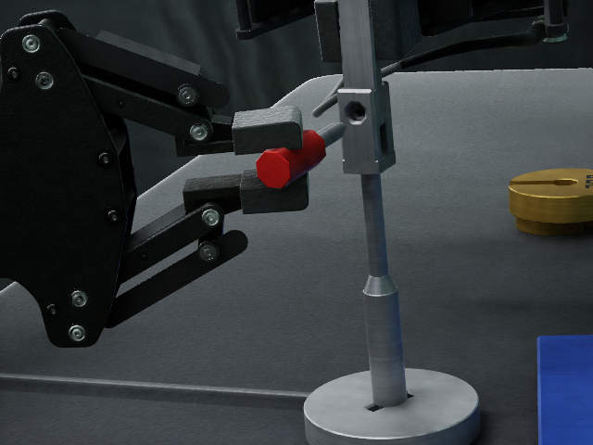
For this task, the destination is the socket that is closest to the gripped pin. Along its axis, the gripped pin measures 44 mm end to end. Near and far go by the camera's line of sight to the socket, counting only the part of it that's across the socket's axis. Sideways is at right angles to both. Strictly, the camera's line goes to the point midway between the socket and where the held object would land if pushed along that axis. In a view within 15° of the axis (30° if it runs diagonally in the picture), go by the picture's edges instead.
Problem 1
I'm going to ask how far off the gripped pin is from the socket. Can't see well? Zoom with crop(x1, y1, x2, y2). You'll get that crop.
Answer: crop(280, 40, 410, 170)
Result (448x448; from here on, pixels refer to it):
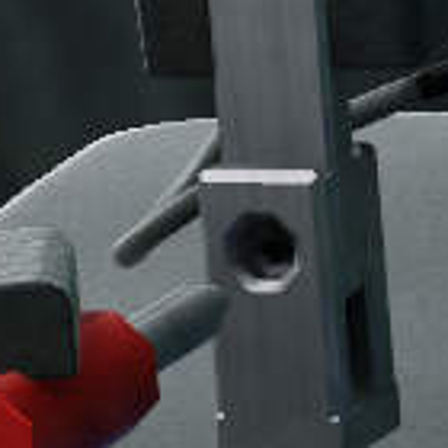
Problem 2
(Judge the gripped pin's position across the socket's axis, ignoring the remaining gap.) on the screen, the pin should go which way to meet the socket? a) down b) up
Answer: b
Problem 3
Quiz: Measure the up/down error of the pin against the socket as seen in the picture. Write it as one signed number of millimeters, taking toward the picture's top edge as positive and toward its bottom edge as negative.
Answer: -2 mm
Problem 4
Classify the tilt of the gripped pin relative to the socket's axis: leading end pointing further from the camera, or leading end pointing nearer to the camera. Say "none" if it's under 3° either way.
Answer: none
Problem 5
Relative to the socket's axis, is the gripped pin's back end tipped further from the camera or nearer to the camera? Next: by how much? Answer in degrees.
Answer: Nearer, 1°
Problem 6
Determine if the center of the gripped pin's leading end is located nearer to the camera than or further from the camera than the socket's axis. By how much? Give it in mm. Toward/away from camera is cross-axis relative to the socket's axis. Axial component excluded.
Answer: Nearer, 3 mm
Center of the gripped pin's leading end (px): (215, 301)
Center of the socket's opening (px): (262, 251)
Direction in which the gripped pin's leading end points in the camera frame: [0.44, -0.31, 0.84]
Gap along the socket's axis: 16 mm
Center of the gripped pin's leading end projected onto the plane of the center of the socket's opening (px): (296, 254)
